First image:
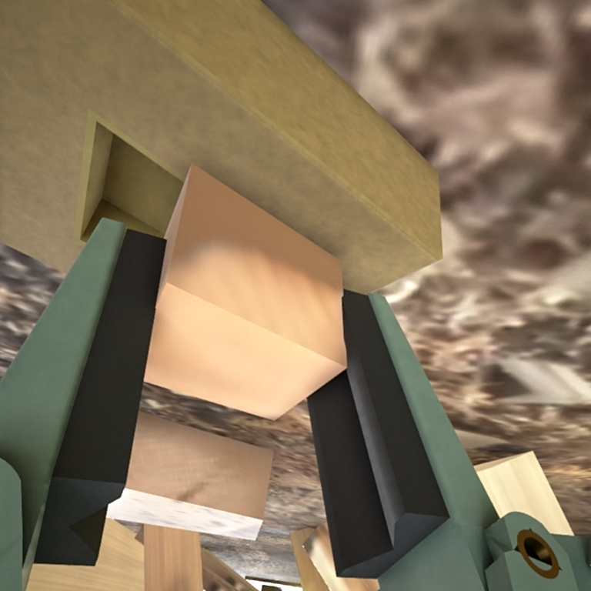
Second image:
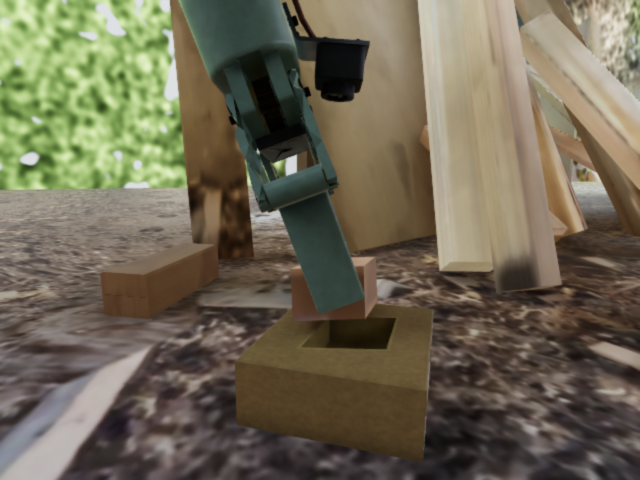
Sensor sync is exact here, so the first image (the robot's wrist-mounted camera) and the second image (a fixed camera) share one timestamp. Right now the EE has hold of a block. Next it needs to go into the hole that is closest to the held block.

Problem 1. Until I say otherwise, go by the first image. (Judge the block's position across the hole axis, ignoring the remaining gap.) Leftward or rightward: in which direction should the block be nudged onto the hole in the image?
Leftward

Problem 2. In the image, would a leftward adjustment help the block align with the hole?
Yes

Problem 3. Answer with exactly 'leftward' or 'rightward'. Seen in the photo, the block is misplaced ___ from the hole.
rightward

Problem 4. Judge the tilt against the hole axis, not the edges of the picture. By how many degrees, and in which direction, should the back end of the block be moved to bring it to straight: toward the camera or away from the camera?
2°, away from the camera

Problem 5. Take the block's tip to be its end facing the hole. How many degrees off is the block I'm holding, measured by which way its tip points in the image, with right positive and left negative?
-6°

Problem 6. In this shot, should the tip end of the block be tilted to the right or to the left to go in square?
It should be tilted to the right.
